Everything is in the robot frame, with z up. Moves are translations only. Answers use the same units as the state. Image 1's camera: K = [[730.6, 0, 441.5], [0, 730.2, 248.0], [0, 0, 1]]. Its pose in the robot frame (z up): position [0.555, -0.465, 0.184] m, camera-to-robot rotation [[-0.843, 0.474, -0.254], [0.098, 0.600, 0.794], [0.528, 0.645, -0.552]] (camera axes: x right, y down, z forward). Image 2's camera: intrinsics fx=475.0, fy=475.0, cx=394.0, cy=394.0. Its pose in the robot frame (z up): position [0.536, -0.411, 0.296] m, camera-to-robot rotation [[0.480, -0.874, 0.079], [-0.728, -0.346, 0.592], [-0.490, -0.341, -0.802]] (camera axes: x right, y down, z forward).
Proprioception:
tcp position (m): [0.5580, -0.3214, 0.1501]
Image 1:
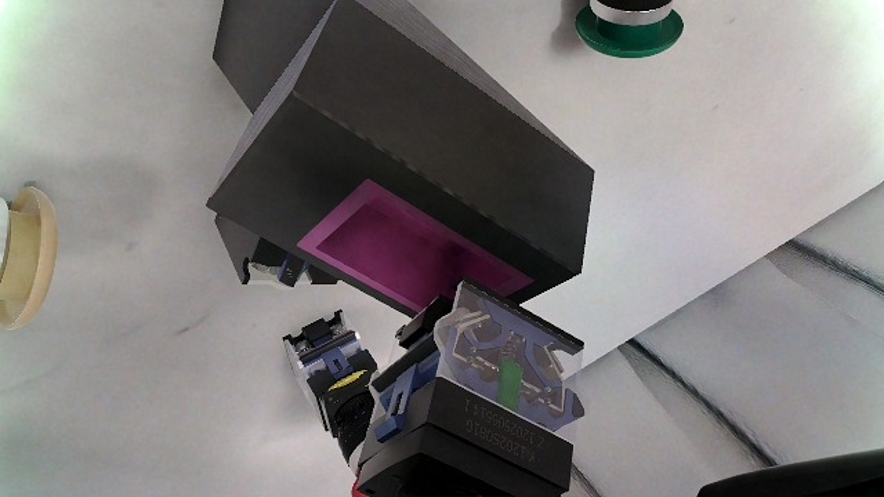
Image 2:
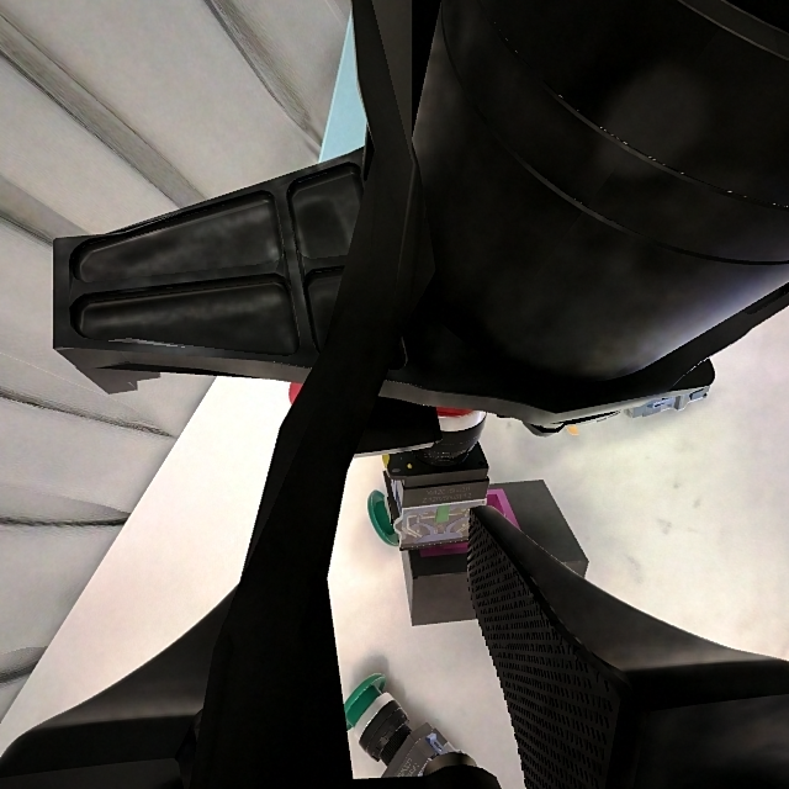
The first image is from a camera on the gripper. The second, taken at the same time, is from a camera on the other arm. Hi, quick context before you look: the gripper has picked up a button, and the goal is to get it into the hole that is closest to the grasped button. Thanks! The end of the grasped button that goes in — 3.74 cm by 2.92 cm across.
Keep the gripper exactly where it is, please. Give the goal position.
[0.5580, -0.3214, 0.1501]

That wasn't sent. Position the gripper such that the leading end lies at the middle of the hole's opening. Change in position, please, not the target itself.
[0.0043, -0.0037, -0.0253]
